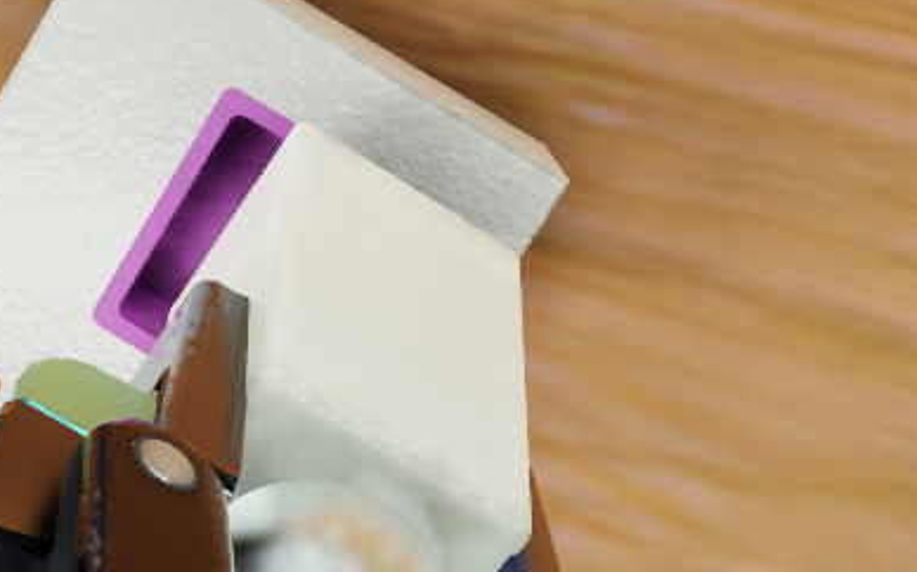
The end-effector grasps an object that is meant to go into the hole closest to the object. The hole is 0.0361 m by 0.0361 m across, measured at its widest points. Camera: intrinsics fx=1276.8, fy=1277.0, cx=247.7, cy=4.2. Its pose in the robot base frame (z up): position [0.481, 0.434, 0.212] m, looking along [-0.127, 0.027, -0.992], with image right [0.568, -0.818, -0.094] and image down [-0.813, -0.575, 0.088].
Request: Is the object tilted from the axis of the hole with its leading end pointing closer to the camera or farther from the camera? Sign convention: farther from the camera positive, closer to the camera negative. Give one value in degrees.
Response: -8.9
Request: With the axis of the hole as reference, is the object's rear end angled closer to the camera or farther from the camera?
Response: farther
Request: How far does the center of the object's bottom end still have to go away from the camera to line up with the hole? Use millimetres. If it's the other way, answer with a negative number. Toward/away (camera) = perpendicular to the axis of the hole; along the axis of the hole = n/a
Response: 5
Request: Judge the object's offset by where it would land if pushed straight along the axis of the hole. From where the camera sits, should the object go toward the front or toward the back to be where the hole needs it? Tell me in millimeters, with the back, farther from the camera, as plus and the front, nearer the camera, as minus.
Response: +5 mm
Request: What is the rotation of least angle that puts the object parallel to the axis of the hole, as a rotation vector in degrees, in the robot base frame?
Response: [-4, 8, 0]
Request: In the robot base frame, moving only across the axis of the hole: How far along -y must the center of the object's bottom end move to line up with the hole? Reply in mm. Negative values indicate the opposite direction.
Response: -6
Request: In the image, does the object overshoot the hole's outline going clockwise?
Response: Yes.
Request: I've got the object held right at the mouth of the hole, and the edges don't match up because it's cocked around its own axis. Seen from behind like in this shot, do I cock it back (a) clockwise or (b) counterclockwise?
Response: b
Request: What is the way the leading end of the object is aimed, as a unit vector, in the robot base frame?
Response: [0.13, 0.08, -0.99]
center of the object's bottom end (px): (340, 285)
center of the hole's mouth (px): (278, 276)
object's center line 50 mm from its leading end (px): (321, 519)
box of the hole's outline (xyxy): [114, 110, 447, 439]
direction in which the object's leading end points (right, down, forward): [0.11, -0.24, 0.96]
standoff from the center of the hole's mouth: 16 mm
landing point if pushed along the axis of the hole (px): (343, 252)
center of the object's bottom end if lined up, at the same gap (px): (270, 311)
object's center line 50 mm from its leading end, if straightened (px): (329, 445)
